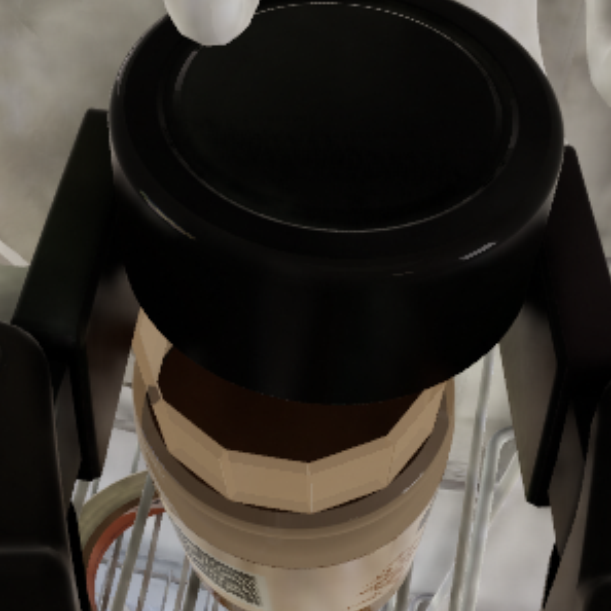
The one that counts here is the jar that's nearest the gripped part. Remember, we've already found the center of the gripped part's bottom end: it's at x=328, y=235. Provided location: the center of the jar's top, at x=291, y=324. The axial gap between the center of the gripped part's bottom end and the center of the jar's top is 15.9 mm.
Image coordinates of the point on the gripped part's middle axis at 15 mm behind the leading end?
x=335, y=136

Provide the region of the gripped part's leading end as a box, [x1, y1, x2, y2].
[123, 101, 530, 406]

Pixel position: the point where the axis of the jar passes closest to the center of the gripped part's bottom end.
x=291, y=260

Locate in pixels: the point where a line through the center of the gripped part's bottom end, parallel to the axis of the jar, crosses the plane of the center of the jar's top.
x=324, y=302

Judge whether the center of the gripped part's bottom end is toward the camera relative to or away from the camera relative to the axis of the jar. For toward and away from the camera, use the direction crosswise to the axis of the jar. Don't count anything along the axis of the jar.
away

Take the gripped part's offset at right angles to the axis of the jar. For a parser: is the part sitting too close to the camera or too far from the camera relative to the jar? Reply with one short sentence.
It is too far from the camera.

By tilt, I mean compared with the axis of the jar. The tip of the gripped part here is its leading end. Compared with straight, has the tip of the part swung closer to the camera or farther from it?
closer

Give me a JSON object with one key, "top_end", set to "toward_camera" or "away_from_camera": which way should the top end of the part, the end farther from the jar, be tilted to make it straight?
{"top_end": "toward_camera"}
